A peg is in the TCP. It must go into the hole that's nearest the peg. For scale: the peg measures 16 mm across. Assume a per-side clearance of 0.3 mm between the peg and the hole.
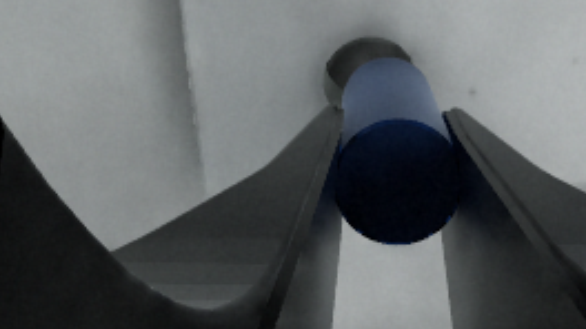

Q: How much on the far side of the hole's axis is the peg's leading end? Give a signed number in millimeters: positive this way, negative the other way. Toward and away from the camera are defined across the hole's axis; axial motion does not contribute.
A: +2.3
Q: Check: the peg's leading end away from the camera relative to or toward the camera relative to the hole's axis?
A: away
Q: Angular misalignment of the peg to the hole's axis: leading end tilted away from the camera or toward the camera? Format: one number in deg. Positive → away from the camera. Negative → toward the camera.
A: +11
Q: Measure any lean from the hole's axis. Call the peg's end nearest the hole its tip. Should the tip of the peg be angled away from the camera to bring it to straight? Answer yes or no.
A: no
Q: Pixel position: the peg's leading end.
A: (387, 101)
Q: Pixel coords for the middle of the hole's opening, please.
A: (370, 81)
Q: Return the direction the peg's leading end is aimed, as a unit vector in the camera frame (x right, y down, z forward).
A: [-0.04, -0.15, 0.99]
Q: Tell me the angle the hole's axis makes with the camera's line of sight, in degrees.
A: 22°
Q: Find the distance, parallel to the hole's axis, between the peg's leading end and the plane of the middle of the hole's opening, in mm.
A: 4.6 mm
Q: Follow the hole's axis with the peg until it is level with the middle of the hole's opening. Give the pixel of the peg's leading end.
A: (385, 91)
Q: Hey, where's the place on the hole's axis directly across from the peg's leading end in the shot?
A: (371, 91)
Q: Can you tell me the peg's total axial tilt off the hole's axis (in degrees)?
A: 11°
